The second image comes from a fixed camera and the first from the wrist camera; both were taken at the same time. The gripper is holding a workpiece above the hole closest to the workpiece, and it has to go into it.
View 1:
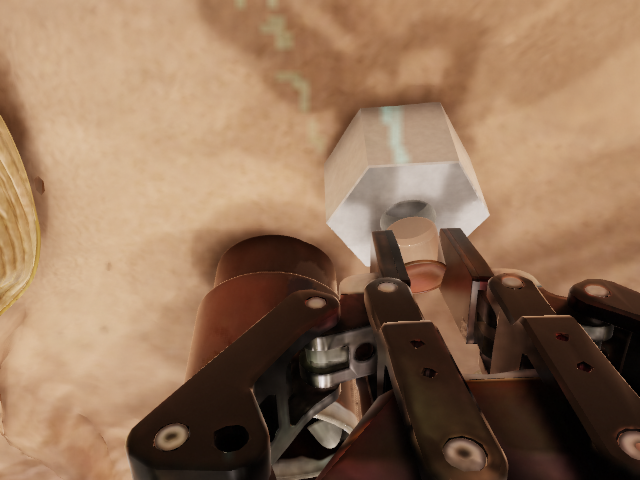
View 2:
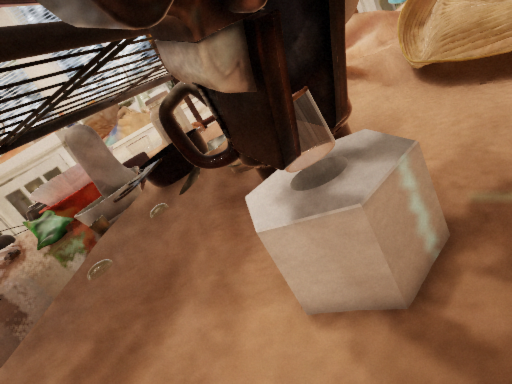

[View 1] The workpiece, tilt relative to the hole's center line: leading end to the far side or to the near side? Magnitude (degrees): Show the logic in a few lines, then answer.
Leading end at x=410, y=231
10 mm back along its center line: x=414, y=255
If it were straight, that would be at x=414, y=253
The difference has a component of 2.2 px to the far side
At about 1.9 px/mm, that's 2.2 / 1.9 = 1.2 mm
Its rear end leans asin(1.2 / 10) = 7° that way, so its leading end points to the near side
Answer: Near side, 7°
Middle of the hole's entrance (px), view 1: x=407, y=220
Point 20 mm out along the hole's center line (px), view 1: x=416, y=262
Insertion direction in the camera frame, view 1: [-0.02, -0.73, 0.68]
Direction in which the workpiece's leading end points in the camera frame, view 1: [-0.04, -0.80, 0.59]
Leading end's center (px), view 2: x=310, y=157
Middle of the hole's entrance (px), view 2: x=318, y=172
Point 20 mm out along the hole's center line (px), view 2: x=290, y=116
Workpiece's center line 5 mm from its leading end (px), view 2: x=302, y=143
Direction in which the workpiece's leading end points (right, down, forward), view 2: [0.55, 0.80, 0.25]
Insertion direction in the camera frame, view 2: [0.47, 0.81, 0.34]
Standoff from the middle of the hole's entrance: 5.8 mm
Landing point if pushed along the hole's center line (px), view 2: x=318, y=172
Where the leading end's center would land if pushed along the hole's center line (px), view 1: x=407, y=220
